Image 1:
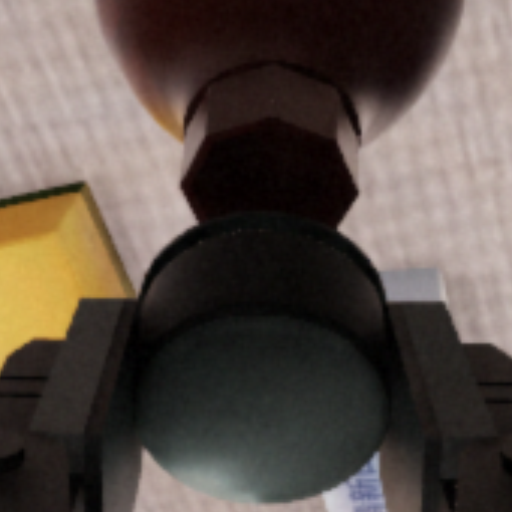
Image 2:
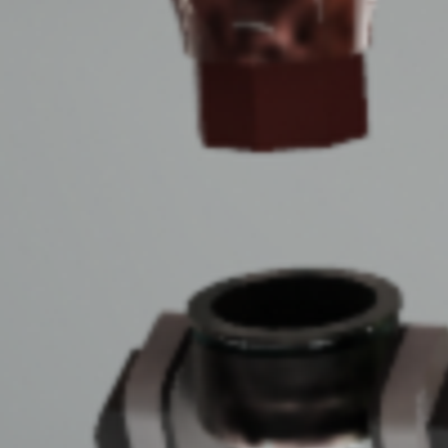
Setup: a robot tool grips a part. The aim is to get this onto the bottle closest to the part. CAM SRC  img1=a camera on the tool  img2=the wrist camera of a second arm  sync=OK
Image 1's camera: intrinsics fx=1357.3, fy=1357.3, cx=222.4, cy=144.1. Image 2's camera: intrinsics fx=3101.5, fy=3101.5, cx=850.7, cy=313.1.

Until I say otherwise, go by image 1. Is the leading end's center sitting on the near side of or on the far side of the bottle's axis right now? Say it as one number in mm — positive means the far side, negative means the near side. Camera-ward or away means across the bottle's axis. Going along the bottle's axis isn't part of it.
0.2
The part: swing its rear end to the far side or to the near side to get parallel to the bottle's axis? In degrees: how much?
5° to the far side
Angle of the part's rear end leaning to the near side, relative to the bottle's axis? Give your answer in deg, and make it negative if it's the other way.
5
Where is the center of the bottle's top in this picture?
(268, 189)
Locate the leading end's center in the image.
(262, 312)
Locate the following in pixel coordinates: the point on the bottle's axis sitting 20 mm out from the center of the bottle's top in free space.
(264, 291)
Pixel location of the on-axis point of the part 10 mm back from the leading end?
(261, 368)
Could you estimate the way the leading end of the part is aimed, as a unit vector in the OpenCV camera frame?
[0.03, -0.53, 0.85]
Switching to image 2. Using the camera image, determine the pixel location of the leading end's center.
(294, 301)
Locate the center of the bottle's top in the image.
(283, 135)
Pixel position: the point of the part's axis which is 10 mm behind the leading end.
(299, 368)
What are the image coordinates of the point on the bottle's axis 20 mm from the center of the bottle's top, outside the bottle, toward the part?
(292, 276)
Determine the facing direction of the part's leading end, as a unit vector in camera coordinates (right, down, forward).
[0.00, -0.94, -0.34]
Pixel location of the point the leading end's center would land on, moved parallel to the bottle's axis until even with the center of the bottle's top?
(284, 135)
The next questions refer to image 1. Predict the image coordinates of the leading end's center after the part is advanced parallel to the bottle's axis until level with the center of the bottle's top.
(267, 190)
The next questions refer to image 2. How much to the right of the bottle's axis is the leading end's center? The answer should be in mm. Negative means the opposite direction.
0.0
